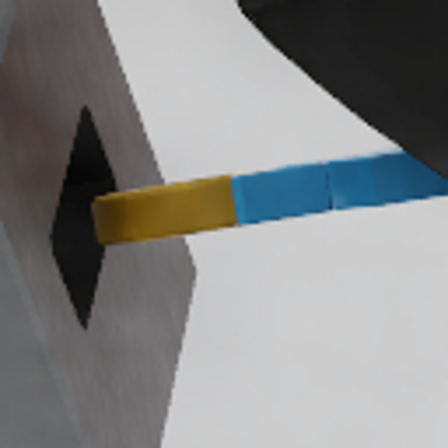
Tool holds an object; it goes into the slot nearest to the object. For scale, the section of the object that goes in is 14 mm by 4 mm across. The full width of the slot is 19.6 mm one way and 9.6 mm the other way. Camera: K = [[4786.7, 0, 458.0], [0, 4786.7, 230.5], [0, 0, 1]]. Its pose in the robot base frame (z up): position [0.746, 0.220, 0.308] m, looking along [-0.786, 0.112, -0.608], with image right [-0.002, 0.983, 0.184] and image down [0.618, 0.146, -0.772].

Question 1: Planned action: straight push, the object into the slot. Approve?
No. Turn the object 33° anticlockwise, as seen from its rear end. Then push it straight in.
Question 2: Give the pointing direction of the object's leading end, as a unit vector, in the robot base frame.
[-0.07, -0.90, -0.42]
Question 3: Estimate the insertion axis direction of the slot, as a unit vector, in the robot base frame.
[-0.07, -0.90, -0.43]
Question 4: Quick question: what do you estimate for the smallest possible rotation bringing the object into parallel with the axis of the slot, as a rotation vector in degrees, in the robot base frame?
[1, 0, 0]
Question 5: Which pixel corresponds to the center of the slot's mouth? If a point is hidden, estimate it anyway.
(84, 215)
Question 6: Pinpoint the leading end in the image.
(104, 220)
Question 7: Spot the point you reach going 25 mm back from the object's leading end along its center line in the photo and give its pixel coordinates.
(403, 173)
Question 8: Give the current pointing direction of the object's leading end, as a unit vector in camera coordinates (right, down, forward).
[-0.97, 0.15, 0.21]
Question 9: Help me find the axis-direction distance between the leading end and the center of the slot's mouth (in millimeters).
1.5 mm
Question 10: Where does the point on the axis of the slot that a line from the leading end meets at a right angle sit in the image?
(102, 212)
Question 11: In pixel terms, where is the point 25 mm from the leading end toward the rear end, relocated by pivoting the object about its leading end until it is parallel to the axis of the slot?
(403, 171)
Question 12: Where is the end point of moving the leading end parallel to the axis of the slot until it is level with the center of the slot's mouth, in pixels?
(86, 223)
